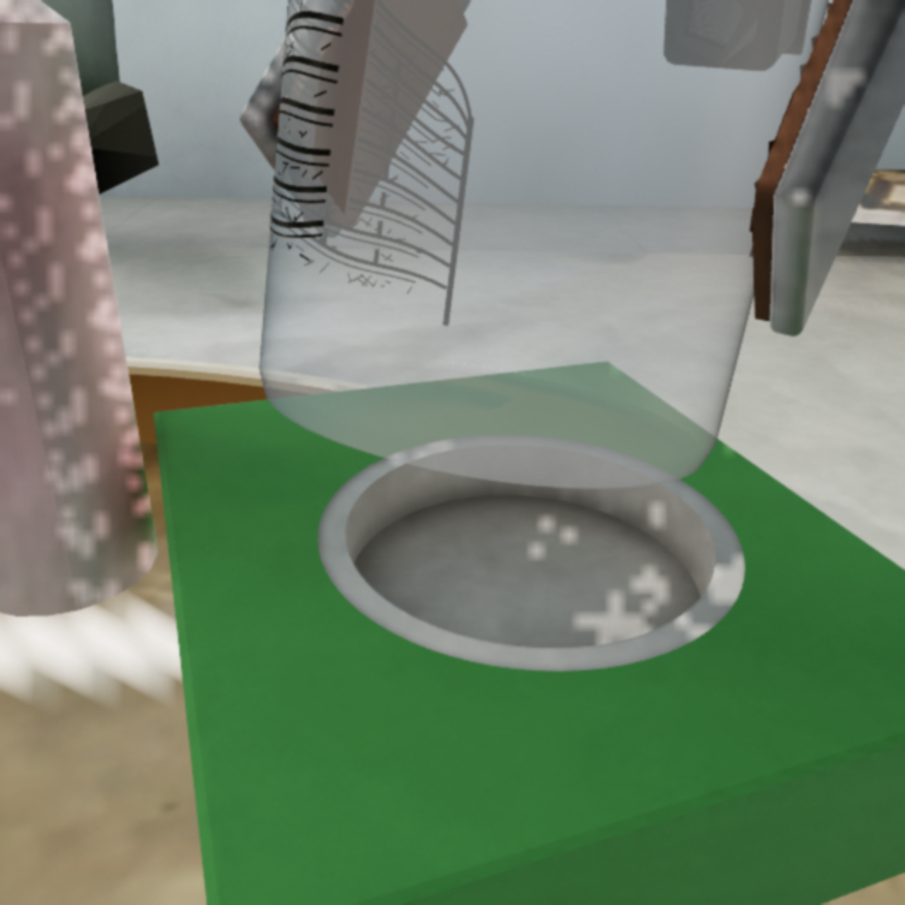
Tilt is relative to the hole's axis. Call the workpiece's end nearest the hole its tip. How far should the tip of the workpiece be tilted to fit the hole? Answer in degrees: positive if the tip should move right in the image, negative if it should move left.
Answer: +6°
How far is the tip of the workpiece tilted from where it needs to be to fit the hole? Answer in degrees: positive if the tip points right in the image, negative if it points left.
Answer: -6°
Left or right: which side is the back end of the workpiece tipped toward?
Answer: Right
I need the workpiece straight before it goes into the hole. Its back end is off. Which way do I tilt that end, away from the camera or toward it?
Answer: Toward the camera.
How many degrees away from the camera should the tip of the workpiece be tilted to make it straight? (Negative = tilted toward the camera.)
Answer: 10°
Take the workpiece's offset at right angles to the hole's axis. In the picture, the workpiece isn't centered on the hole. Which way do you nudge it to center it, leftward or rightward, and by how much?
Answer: Rightward, 8.5 mm
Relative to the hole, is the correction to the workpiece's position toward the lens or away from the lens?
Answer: Away from the lens
